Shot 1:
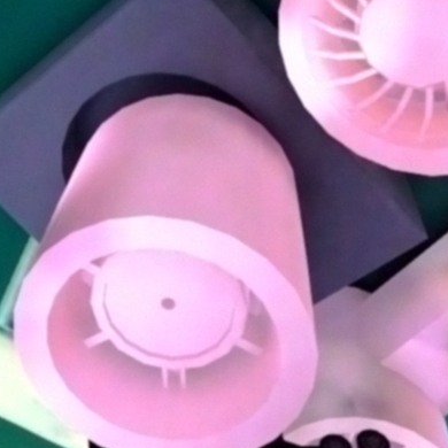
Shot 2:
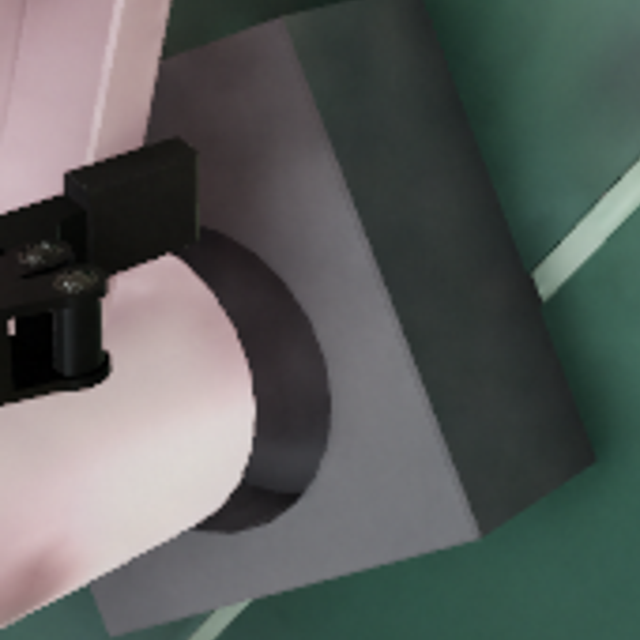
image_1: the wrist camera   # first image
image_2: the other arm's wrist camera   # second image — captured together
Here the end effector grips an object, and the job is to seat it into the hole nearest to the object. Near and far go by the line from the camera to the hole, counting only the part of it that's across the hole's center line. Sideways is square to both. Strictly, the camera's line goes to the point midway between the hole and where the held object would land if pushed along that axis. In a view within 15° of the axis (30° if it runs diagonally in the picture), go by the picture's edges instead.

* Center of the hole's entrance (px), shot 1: (167, 173)
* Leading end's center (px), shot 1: (185, 194)
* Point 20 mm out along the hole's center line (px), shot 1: (155, 220)
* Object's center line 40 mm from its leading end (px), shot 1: (166, 315)
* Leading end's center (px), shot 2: (125, 382)
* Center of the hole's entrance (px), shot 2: (192, 378)
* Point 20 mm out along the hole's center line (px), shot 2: (90, 424)
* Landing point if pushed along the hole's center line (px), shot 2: (166, 364)
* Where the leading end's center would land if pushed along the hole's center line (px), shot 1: (189, 175)

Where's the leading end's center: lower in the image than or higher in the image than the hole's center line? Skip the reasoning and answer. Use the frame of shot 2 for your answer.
Higher

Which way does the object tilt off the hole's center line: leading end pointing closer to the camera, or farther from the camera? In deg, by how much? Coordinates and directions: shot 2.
Closer, 1°

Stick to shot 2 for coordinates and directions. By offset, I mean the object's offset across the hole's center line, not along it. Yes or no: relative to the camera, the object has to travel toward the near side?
Yes
